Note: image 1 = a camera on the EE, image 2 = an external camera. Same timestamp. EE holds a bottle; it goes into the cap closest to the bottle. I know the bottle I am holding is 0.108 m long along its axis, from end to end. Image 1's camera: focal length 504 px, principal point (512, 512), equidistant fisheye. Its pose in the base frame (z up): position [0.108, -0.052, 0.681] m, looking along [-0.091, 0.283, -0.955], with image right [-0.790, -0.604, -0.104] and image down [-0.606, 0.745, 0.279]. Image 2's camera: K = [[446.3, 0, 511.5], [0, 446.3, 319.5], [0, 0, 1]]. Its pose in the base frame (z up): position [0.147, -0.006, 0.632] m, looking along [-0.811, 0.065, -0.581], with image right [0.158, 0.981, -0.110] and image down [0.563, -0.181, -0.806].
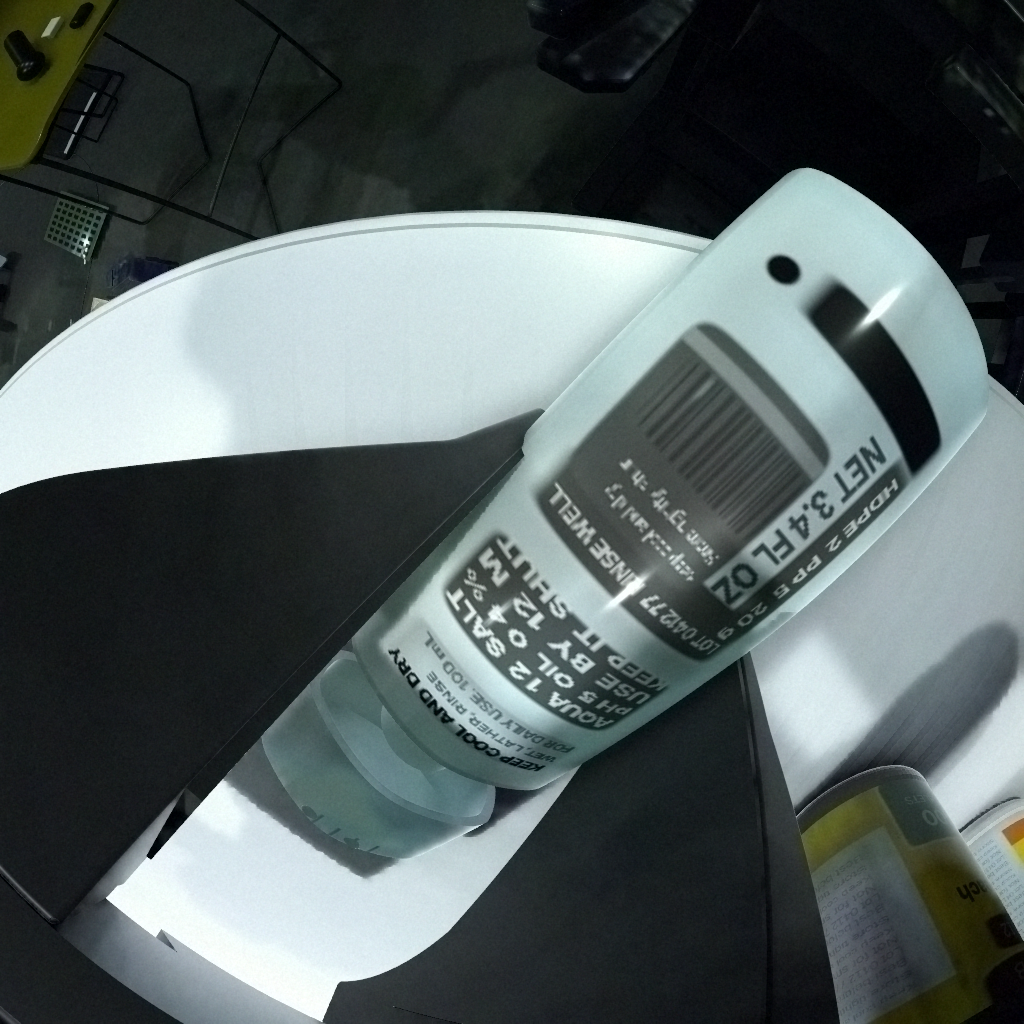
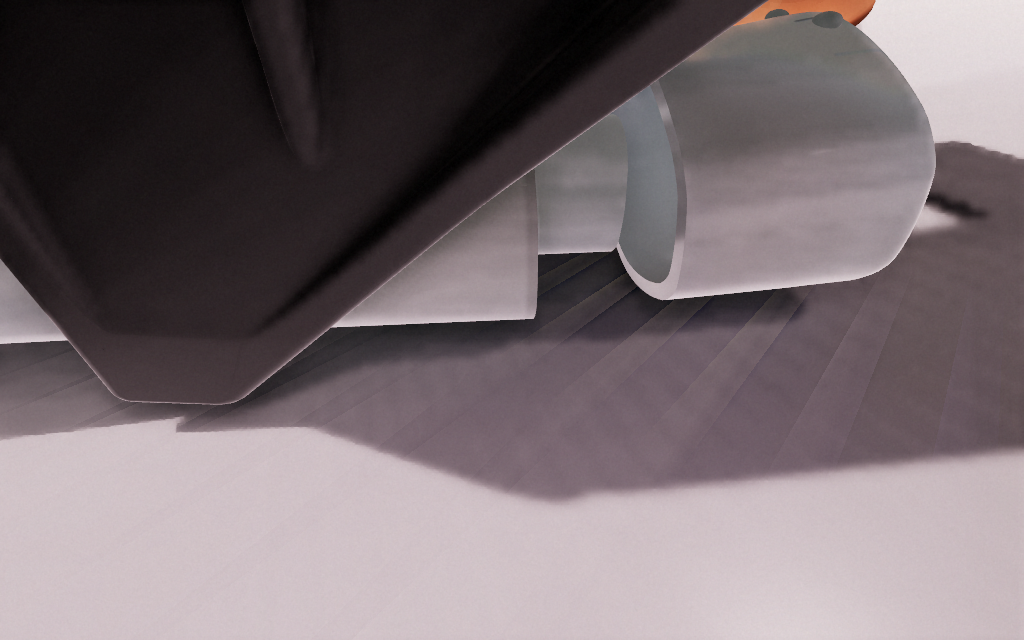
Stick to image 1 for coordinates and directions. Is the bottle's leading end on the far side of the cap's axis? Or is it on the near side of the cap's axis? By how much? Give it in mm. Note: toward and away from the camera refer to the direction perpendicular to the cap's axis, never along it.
2.4 mm to the far side
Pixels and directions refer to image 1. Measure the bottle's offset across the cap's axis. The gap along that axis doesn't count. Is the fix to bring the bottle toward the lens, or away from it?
Toward the lens, 2.4 mm.
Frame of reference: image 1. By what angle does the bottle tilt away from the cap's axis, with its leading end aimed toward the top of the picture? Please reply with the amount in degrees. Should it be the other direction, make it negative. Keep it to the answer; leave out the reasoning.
0.1
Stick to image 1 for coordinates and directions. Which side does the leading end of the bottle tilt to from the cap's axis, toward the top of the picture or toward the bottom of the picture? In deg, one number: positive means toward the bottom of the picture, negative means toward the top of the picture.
-0.1
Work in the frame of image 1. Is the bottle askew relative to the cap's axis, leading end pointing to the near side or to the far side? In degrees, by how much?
6.2° to the far side
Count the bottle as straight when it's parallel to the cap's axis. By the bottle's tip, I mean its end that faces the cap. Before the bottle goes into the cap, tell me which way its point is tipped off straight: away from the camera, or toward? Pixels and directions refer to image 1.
Away
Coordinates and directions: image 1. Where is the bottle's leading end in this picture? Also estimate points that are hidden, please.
(420, 729)
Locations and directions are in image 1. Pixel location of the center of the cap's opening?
(407, 741)
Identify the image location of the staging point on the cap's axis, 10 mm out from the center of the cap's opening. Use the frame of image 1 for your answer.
(440, 716)
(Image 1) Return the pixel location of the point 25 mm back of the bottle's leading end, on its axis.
(504, 665)
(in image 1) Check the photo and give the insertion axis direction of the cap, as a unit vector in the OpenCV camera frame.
[-0.69, 0.67, 0.27]
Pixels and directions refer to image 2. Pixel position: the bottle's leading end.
(609, 185)
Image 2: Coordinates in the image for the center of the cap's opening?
(627, 167)
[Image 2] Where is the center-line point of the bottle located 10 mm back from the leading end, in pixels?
(538, 188)
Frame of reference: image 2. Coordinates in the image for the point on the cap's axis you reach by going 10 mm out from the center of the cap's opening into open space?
(553, 176)
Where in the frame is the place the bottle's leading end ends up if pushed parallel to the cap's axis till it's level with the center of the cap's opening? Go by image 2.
(625, 183)
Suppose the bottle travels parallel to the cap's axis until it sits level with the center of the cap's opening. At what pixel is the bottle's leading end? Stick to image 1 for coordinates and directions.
(413, 734)
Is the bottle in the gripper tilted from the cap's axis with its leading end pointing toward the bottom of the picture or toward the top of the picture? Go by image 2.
down
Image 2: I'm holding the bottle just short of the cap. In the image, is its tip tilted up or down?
Down
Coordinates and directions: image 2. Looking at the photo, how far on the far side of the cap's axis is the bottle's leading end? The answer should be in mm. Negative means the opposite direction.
1.3
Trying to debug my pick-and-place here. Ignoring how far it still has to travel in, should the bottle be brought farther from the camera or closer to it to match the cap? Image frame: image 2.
Closer
